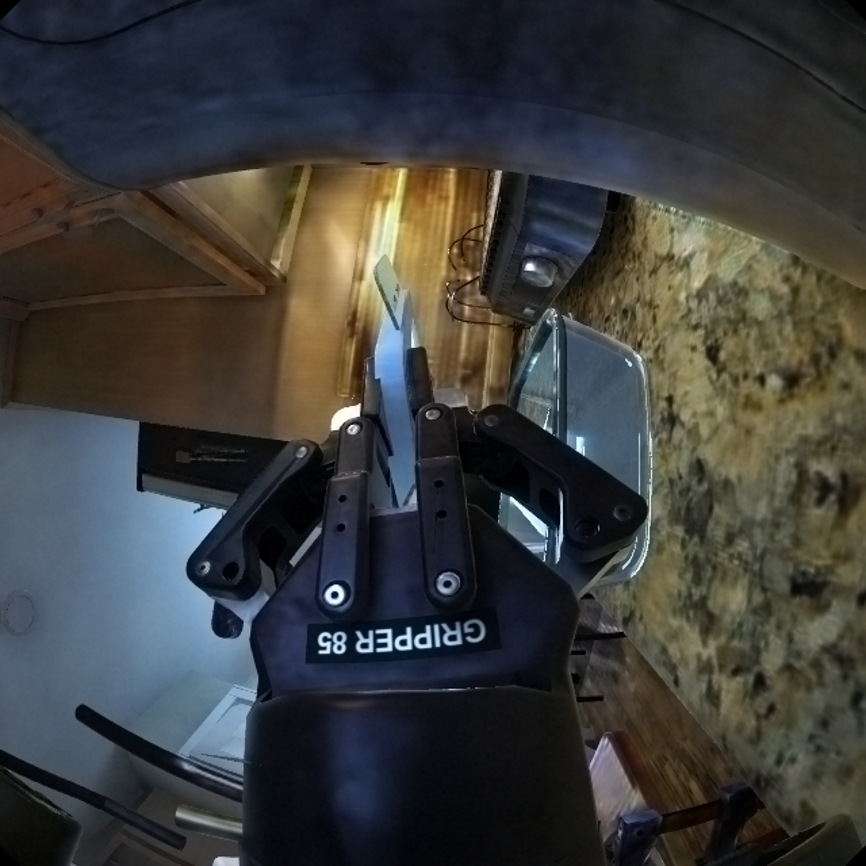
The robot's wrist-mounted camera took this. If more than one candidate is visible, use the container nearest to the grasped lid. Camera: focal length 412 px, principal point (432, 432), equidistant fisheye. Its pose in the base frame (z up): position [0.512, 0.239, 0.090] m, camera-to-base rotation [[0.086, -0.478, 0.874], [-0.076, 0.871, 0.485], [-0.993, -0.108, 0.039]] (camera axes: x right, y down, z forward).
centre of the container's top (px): (520, 465)
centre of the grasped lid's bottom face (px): (429, 443)
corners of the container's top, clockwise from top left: (554, 285), (539, 616), (491, 582), (507, 391)
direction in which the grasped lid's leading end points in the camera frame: [0.99, -0.14, -0.04]
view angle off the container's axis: 80 degrees
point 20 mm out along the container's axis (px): (489, 462)
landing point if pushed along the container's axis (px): (524, 453)
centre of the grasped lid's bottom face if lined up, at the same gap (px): (428, 456)
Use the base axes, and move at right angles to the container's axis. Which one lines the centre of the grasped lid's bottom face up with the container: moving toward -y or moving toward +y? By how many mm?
13 mm +y
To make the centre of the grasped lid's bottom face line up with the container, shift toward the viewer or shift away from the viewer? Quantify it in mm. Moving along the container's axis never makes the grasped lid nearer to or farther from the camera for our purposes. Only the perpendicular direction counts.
Can't tell exactly from this view: probably between 4 mm toward and 17 mm away. A closer look or another angle would help.
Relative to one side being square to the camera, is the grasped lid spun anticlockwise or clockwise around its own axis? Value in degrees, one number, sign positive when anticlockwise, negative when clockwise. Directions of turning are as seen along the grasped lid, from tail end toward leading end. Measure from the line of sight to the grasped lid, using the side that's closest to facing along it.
-32
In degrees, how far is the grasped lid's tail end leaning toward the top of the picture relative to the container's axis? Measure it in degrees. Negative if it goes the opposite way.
-14
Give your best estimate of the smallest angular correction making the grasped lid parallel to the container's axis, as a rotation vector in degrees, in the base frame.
[12, 7, 0]
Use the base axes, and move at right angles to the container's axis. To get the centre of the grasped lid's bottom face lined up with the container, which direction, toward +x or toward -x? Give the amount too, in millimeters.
6 mm +x
